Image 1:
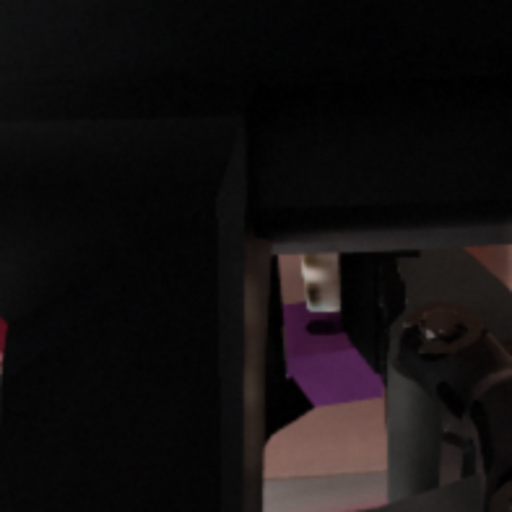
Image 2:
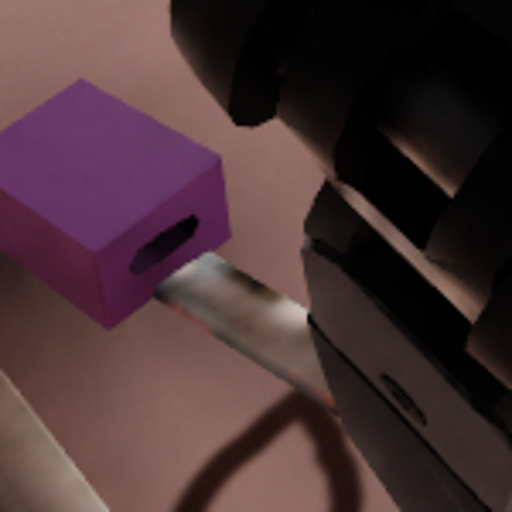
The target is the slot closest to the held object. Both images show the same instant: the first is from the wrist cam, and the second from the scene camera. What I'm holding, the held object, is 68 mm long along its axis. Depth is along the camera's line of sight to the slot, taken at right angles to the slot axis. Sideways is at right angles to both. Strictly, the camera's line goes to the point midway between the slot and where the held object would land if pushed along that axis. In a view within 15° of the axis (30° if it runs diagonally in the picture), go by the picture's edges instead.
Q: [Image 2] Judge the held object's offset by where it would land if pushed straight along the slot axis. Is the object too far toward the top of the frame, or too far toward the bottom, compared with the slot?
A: Too far toward the bottom
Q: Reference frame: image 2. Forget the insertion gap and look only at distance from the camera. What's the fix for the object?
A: Move it toward the camera.
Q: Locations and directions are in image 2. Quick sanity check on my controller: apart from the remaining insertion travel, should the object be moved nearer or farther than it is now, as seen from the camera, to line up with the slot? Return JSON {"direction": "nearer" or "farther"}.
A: {"direction": "nearer"}
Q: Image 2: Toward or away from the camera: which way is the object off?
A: Away from the camera
